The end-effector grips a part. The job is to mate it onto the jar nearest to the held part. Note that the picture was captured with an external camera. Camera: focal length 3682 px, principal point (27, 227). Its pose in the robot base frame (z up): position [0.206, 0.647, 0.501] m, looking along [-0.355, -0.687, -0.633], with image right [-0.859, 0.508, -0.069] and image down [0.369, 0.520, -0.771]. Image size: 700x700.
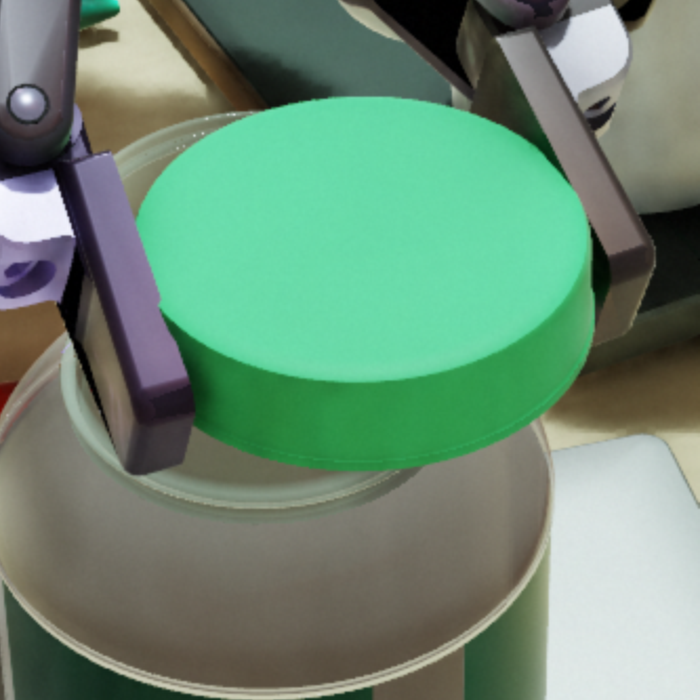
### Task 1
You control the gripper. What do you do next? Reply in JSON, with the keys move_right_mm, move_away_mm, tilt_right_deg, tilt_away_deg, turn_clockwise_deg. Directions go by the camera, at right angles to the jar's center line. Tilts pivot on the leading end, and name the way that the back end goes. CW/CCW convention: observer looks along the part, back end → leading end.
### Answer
{"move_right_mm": -13.3, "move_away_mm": 24.1, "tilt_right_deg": 0, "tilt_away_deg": 0, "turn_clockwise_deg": 0}

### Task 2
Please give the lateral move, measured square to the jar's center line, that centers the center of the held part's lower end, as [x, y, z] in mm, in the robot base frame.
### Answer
[-2.0, -27.4, 0.0]

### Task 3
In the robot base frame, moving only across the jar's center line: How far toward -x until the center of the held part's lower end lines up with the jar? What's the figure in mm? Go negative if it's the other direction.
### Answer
+2.0

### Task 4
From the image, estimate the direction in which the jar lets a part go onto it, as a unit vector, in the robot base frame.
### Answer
[0.00, 0.00, -1.00]

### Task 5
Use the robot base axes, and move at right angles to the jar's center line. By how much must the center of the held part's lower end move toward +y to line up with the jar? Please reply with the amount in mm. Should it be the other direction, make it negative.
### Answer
-27.4
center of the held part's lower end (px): (360, 313)
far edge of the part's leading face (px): (354, 170)
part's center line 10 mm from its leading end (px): (359, 253)
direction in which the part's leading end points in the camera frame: [0.07, 0.78, 0.63]

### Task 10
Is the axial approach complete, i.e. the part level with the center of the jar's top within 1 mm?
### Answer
no
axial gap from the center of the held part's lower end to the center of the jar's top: 5.0 mm
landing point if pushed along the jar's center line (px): (361, 342)
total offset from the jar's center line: 27.5 mm
